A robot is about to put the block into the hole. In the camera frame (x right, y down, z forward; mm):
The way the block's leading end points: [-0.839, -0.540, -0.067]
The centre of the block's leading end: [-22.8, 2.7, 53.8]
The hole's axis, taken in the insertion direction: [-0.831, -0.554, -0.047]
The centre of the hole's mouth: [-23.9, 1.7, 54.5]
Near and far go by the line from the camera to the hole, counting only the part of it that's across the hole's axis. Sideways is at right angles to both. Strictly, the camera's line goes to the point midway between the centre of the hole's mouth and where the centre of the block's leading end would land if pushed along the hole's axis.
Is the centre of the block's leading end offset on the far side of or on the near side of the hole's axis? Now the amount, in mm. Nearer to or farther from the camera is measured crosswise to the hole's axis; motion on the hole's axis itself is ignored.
0.7 mm to the near side
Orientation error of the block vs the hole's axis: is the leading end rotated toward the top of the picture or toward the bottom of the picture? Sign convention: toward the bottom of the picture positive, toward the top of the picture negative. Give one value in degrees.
1
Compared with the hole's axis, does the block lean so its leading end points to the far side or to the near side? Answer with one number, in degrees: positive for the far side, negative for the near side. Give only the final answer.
-1
